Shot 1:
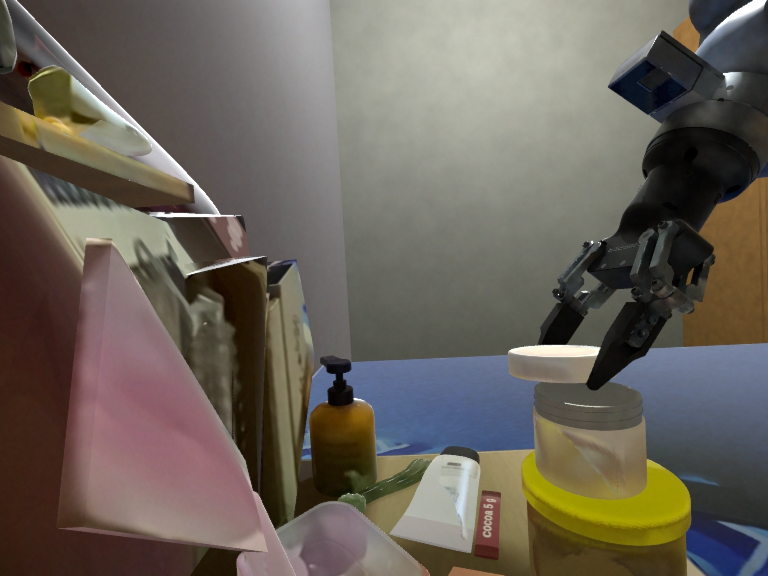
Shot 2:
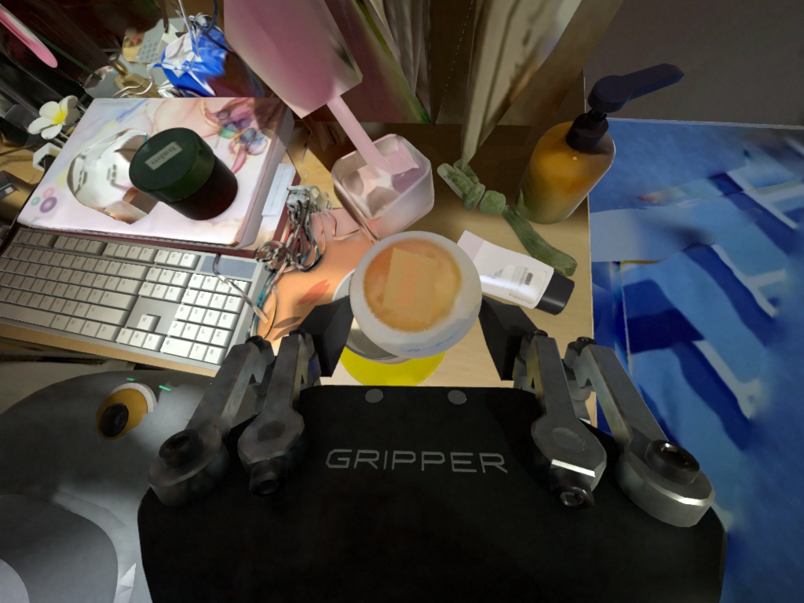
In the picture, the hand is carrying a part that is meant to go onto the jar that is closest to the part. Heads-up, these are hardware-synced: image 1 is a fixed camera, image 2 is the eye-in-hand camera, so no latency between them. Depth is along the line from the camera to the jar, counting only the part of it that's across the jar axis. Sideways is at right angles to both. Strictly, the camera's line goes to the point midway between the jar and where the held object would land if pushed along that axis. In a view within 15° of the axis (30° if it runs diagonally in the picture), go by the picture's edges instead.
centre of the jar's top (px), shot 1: (584, 390)
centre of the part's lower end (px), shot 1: (560, 373)
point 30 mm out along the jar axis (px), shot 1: (582, 345)
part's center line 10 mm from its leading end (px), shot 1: (558, 358)
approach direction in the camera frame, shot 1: [0.06, 1.00, 0.03]
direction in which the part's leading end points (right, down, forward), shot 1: [0.05, 1.00, -0.04]
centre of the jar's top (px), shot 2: (379, 306)
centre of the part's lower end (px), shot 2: (415, 297)
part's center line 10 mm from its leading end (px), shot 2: (415, 292)
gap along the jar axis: 6.5 mm
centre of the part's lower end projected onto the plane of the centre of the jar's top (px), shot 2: (415, 300)
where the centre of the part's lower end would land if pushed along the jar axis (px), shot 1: (560, 382)
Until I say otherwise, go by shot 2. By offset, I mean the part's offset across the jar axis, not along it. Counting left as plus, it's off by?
-21.4 mm
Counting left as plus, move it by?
21.4 mm
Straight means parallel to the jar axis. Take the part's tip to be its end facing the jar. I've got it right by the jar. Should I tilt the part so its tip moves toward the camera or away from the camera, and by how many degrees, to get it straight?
Tip toward the camera, 3°
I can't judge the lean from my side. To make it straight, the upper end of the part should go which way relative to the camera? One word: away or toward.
away
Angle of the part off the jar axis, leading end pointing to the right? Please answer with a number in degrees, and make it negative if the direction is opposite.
-3
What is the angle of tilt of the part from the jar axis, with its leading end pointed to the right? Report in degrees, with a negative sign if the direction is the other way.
-3
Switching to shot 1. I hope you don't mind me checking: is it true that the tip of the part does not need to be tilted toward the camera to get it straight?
Yes
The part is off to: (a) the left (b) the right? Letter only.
a
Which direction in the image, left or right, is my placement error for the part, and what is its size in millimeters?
Left, 14.7 mm
